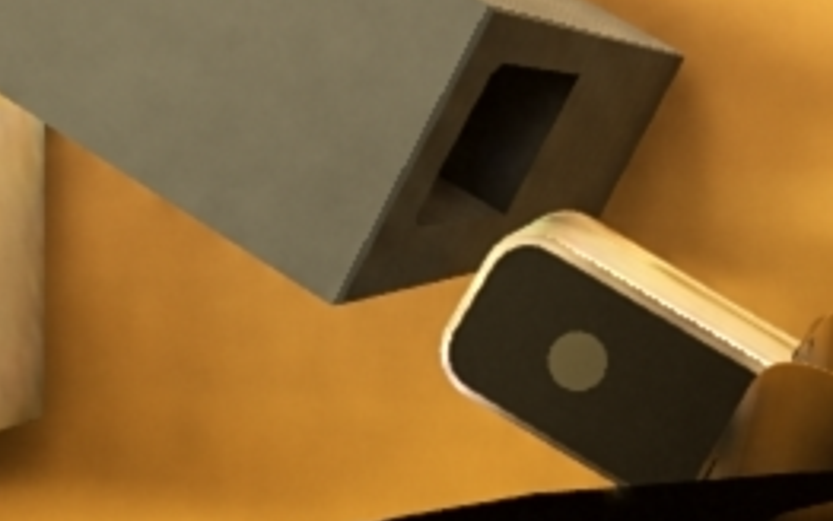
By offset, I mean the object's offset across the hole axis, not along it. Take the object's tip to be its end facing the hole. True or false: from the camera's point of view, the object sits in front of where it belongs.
True
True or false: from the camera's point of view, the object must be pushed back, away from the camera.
True
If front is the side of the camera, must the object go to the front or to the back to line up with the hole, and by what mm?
To the back, 3 mm.
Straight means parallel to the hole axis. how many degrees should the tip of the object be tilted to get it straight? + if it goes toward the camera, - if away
-10.0°
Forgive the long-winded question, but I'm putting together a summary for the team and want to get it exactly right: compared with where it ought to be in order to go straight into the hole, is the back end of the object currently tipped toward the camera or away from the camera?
Away
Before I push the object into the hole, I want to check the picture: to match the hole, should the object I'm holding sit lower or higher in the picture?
higher
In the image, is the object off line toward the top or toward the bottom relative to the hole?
Toward the bottom
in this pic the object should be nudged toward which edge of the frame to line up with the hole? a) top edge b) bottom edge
a
